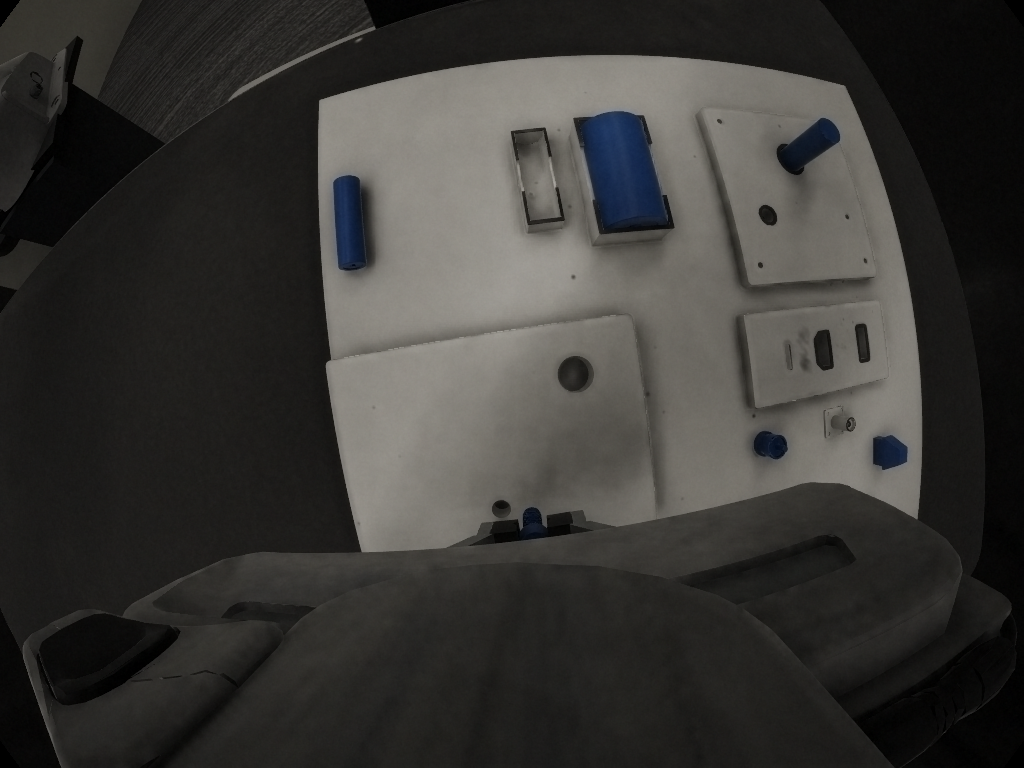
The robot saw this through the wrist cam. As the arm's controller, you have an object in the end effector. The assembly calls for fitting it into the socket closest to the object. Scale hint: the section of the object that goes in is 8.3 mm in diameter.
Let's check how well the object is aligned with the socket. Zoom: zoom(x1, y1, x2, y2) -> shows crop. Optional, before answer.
zoom(480, 430, 610, 560)
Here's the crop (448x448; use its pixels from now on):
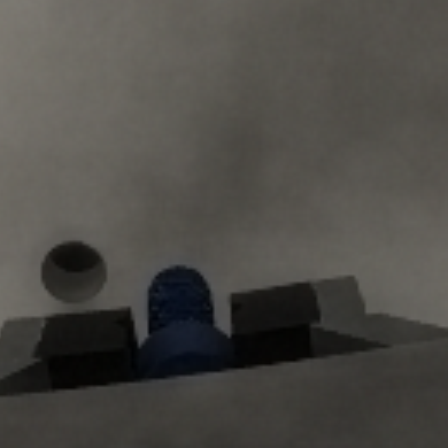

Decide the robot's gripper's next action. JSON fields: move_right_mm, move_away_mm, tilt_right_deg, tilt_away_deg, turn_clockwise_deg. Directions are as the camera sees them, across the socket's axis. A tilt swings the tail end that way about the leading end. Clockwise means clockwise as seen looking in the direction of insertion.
{"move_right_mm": -13.9, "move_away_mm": 1.5, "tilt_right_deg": 0, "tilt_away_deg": -6, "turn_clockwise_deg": 0}
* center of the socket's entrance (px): (73, 273)
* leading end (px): (179, 294)
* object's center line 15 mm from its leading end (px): (185, 346)
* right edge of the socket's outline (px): (106, 272)
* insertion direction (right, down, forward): [0.00, -0.02, 1.00]
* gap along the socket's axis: 15 mm
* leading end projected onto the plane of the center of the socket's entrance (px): (174, 260)
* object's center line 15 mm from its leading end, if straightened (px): (184, 334)
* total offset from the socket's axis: 14 mm
